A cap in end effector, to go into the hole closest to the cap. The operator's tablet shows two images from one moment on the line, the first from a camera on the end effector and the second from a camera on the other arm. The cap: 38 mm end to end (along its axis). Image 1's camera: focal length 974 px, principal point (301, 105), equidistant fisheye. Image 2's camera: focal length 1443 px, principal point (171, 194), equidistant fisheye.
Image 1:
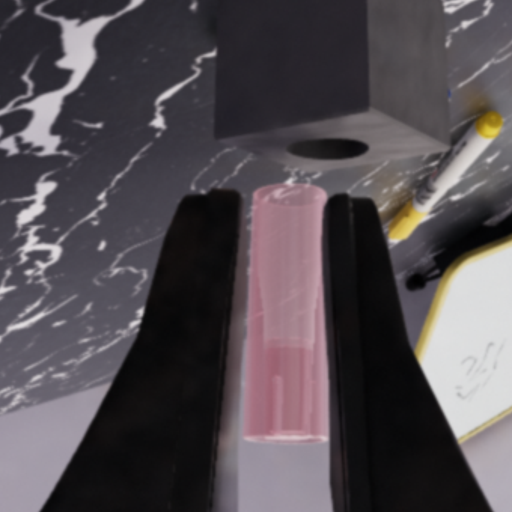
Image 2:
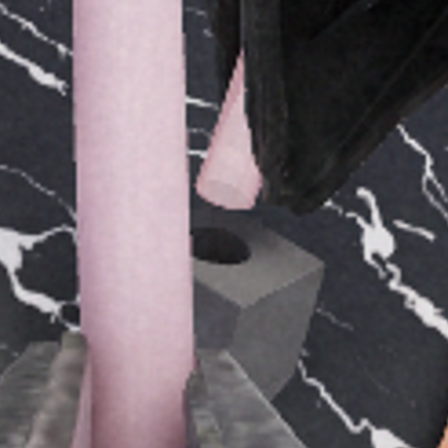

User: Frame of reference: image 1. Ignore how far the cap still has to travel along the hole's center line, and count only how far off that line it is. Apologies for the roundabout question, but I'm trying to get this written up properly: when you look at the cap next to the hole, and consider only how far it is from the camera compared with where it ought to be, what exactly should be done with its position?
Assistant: Move it farther from the camera

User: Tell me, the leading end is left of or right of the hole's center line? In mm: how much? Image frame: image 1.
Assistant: 6 mm left

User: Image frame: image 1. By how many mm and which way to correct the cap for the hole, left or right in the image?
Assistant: 6 mm right

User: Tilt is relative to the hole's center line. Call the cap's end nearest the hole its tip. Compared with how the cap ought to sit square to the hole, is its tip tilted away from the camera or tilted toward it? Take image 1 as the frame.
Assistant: Away from the camera

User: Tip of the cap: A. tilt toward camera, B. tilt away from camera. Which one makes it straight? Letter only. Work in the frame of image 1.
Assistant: A

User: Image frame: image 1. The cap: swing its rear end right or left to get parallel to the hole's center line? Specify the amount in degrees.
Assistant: 1° right
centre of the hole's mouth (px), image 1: (328, 149)
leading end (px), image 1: (291, 195)
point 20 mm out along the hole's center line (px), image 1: (328, 272)
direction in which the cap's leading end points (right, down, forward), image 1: [0.01, -0.91, 0.42]
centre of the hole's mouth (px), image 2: (216, 245)
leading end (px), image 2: (224, 194)
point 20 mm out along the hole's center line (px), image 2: (237, 154)
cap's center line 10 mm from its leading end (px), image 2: (240, 148)
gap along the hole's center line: 8 mm
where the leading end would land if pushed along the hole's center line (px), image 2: (215, 229)
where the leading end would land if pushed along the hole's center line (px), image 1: (291, 146)
